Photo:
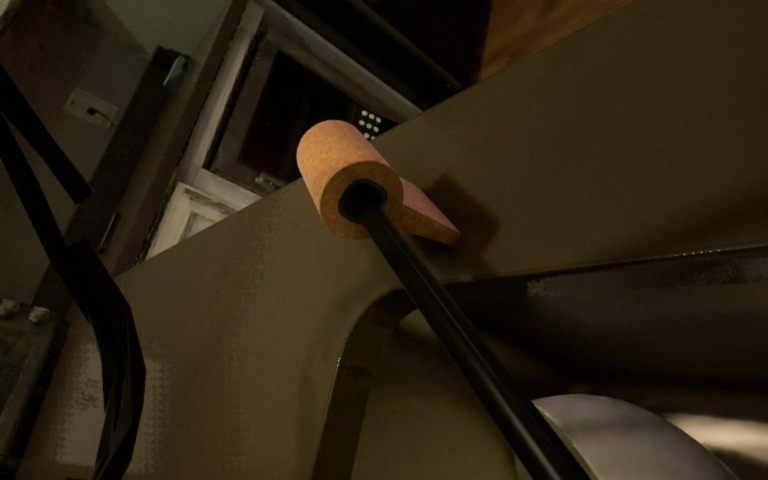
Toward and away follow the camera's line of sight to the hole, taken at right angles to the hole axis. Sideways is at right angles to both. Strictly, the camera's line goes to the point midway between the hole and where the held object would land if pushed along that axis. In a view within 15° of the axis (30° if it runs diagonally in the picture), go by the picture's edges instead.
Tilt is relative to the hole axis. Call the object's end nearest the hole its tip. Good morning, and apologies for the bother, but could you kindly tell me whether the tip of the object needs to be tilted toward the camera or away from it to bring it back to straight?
Away

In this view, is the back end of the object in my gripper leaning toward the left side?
No

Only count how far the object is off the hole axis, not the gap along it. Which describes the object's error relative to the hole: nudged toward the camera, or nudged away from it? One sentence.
It's nudged away from the camera.

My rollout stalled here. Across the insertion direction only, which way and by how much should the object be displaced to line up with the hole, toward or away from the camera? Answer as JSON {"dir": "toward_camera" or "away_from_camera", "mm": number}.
{"dir": "toward_camera", "mm": 3.6}

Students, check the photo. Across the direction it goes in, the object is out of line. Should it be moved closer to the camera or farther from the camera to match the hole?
Closer
